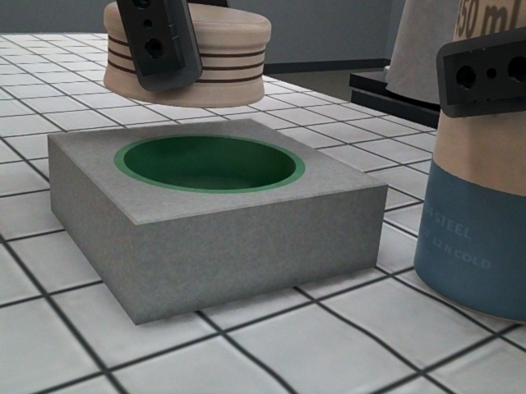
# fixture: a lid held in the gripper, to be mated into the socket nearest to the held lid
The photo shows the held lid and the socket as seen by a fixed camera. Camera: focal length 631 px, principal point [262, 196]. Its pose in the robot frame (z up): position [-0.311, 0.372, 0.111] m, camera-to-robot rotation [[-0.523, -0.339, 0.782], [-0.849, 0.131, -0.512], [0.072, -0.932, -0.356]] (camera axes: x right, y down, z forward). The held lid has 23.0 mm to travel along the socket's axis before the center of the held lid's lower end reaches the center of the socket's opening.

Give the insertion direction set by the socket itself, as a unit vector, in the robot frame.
[0.00, 0.00, -1.00]

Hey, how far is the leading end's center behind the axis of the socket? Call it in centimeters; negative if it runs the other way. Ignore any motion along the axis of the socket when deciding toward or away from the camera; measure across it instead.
2.2

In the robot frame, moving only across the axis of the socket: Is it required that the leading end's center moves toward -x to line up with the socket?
yes

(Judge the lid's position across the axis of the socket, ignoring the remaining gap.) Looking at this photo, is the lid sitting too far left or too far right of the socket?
It's sitting too far left.

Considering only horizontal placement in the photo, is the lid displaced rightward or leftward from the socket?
It's displaced leftward.

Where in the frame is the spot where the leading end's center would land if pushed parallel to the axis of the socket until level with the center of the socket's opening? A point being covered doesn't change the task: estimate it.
[183, 142]

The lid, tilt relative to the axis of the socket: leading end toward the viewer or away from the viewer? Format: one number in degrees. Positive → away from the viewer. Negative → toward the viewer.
1

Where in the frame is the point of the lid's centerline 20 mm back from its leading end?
[188, 38]

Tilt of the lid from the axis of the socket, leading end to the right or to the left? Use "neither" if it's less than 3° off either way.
neither

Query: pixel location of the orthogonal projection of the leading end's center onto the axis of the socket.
[213, 101]

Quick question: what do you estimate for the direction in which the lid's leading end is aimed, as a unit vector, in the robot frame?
[0.03, 0.02, -1.00]

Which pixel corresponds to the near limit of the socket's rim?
[211, 189]

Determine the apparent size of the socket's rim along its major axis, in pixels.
171

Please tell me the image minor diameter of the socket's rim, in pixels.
53

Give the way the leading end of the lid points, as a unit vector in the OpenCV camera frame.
[-0.10, 0.92, 0.37]

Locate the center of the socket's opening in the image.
[210, 159]

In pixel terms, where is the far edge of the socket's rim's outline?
[210, 136]
